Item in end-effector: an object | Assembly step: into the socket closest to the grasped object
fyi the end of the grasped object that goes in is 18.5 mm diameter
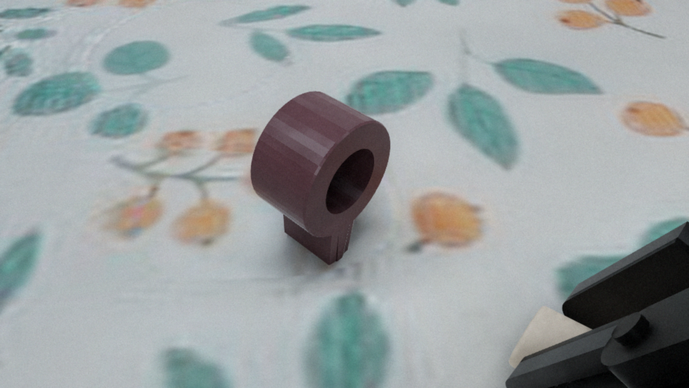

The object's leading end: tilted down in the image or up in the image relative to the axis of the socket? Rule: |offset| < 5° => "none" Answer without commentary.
none
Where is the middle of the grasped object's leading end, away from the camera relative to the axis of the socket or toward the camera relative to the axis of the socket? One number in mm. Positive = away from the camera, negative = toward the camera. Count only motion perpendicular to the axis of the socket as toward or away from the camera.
11
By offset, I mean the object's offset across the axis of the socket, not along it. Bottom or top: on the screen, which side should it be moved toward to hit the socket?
top
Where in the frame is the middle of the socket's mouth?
(350, 182)
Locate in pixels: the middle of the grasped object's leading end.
(525, 333)
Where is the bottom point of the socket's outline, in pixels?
(330, 213)
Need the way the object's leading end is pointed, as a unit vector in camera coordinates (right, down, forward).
[-0.75, -0.45, 0.49]
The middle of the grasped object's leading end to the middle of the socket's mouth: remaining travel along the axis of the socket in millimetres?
55 mm
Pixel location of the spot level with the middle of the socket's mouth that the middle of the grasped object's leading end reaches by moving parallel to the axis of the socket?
(349, 216)
